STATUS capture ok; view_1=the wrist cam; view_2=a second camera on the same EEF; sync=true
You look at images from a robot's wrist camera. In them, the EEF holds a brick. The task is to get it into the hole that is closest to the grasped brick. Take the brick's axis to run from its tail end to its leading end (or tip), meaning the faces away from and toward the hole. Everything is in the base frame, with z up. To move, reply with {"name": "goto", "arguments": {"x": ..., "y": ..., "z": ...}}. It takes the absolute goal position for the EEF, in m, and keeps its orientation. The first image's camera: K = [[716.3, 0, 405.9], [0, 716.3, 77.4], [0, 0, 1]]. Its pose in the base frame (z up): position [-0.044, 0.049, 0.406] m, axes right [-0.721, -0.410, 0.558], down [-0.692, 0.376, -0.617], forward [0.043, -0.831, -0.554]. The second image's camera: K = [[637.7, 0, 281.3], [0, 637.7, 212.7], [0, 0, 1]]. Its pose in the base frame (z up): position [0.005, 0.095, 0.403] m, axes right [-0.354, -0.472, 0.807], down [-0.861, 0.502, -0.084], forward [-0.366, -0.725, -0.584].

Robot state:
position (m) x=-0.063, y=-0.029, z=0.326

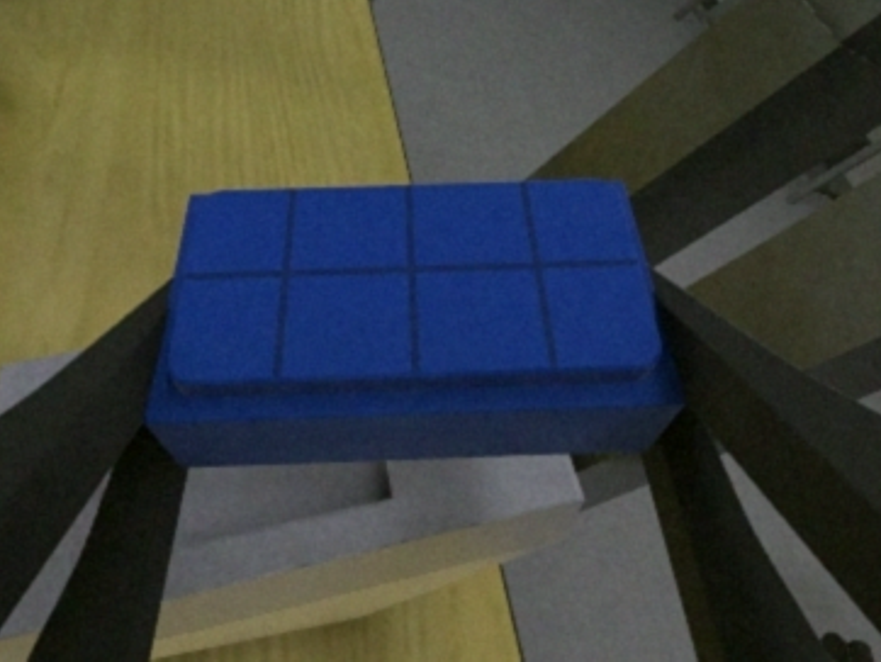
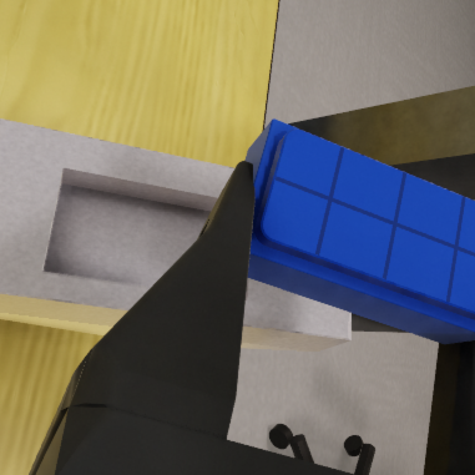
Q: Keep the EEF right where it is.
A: {"name": "goto", "arguments": {"x": -0.063, "y": -0.029, "z": 0.326}}
